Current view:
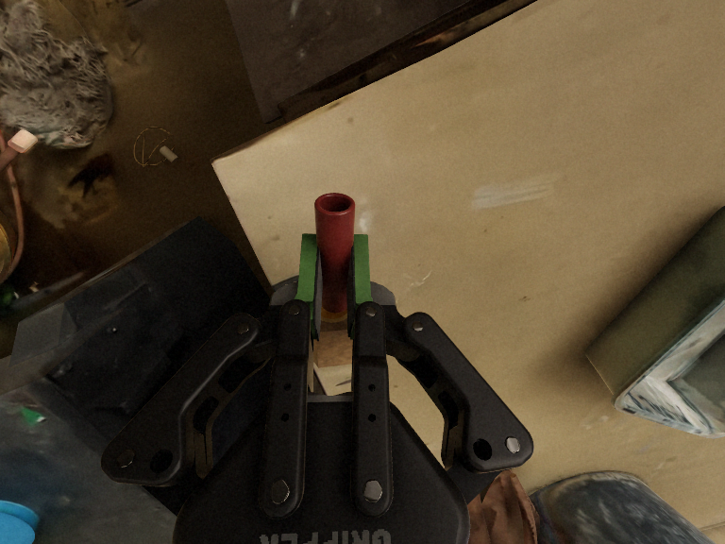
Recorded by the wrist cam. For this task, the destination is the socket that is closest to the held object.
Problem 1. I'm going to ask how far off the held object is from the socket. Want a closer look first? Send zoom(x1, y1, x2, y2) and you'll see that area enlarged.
zoom(260, 170, 420, 330)
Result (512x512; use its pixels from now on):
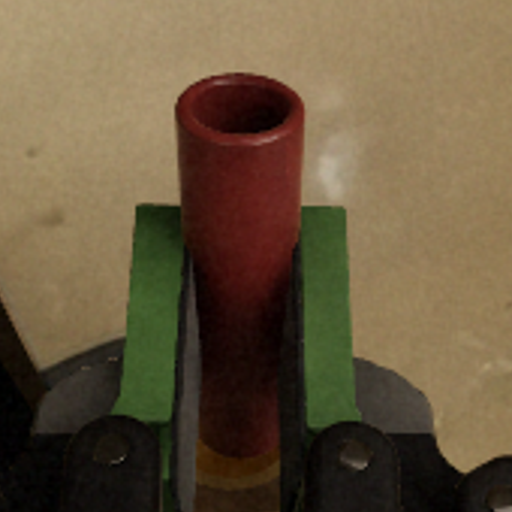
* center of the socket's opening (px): [232, 427]
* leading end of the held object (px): [241, 422]
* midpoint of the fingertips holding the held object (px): [242, 255]
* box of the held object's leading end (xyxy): [192, 386, 289, 461]
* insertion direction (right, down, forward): [-0.07, 0.67, 0.74]
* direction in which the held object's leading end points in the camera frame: [-0.06, 0.71, 0.70]
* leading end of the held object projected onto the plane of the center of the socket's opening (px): [241, 428]
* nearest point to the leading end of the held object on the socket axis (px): [232, 421]

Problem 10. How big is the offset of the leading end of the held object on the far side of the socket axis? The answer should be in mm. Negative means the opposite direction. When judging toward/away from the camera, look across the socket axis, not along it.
-0.2

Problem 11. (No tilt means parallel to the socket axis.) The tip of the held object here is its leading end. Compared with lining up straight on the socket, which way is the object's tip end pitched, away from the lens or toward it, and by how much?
Toward the lens, 3°

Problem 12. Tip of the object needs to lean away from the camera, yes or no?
Yes

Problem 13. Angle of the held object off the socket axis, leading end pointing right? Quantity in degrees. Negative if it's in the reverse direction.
1
